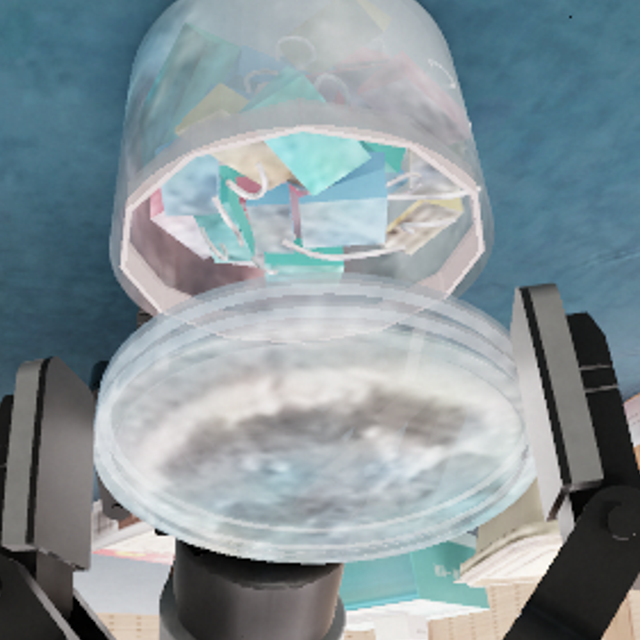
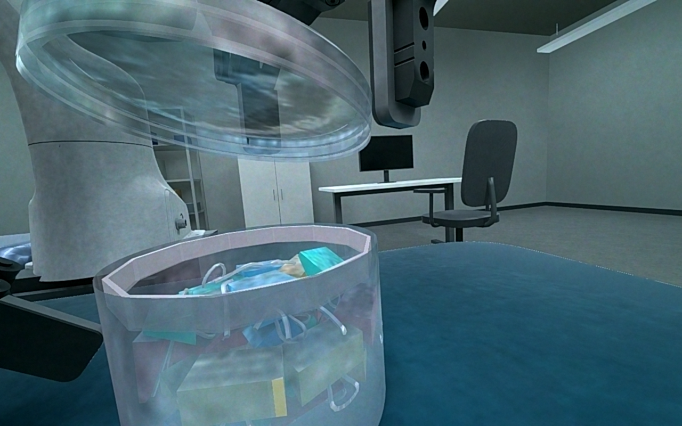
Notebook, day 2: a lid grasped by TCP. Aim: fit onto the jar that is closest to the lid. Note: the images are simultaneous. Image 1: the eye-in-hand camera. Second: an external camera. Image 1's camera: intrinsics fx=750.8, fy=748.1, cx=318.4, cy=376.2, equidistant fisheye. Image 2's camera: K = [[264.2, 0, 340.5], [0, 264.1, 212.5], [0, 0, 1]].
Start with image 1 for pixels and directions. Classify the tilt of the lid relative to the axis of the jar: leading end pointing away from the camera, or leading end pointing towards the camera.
Away
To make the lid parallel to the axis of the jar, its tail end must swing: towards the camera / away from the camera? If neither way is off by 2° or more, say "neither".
Away
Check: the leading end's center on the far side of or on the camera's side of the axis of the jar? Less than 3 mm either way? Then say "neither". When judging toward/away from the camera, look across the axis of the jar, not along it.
Far side
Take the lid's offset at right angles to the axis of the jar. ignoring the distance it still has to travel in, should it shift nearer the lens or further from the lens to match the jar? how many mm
nearer the lens, 4.2 mm
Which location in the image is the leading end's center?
(319, 428)
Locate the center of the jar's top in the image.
(303, 256)
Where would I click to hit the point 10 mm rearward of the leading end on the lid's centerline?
(320, 466)
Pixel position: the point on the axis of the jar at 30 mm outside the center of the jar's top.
(310, 362)
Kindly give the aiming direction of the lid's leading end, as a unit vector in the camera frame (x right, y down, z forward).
[-0.02, -0.80, 0.60]
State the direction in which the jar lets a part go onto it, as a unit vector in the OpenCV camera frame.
[-0.06, -0.90, 0.43]
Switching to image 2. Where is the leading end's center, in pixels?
(232, 130)
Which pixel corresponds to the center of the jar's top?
(256, 247)
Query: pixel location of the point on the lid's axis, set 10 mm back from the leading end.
(235, 104)
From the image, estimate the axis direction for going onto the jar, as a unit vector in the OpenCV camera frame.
[0.07, 0.99, 0.13]
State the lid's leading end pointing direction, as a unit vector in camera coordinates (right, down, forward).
[-0.07, 1.00, -0.03]
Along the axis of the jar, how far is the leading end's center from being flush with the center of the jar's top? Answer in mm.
45.2 mm
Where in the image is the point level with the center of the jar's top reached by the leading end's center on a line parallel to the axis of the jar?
(247, 249)
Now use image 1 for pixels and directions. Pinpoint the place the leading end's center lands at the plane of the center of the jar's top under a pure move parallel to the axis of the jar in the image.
(308, 265)
